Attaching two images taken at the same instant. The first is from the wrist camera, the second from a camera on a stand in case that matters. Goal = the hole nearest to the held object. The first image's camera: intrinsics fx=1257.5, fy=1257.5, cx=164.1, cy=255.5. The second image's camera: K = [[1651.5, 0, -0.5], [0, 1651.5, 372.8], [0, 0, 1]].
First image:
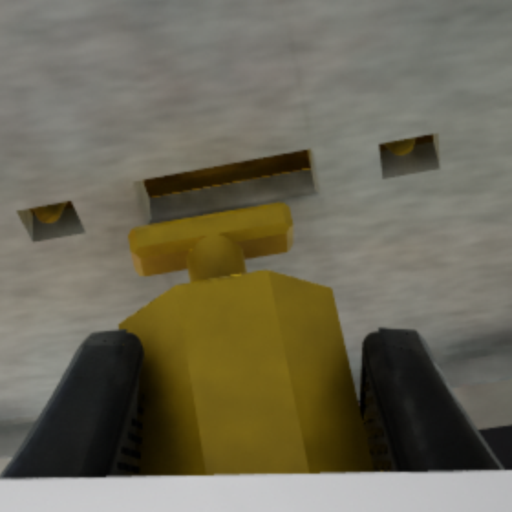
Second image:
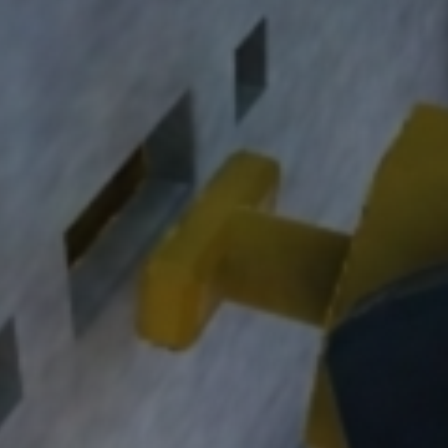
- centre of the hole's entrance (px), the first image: (227,190)
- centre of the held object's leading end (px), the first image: (208,224)
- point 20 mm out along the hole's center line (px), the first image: (243,324)
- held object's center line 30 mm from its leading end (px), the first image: (250,452)
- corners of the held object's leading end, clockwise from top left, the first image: (126,224), (288,196), (288,224), (132,251)
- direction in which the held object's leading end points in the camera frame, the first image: [-0.14, -0.87, 0.47]
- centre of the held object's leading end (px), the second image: (182,239)
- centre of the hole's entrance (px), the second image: (137,209)
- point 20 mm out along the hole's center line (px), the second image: (395,260)
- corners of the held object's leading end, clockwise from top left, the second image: (232,141), (220,220), (127,346), (138,261)
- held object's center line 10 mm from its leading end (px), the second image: (314,275)
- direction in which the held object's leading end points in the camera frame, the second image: [-0.90, -0.29, 0.32]
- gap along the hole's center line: 0.0049 m
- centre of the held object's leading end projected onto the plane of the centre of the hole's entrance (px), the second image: (121,226)
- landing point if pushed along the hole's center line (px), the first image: (205,193)
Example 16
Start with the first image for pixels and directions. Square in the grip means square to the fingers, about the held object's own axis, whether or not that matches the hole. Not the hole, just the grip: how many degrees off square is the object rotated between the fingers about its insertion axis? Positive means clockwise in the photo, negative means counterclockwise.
-2°
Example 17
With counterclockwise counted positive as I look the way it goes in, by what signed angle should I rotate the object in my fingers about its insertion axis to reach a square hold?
-2°
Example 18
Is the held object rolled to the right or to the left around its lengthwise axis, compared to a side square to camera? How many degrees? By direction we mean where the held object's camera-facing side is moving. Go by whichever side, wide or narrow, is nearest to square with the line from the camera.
right, 1°
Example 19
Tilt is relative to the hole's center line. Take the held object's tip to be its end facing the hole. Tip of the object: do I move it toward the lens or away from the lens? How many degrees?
Away from the lens, 7°
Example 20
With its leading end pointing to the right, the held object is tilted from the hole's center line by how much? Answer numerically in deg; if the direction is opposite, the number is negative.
-4
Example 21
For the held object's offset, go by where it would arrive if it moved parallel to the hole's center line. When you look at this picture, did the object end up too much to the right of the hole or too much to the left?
left
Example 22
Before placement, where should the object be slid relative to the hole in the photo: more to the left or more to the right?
It should be slid more to the right.
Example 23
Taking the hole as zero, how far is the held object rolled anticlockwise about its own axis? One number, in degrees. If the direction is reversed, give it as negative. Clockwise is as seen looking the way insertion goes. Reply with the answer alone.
-6
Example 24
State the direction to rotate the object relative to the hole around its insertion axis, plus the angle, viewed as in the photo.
counterclockwise, 6°
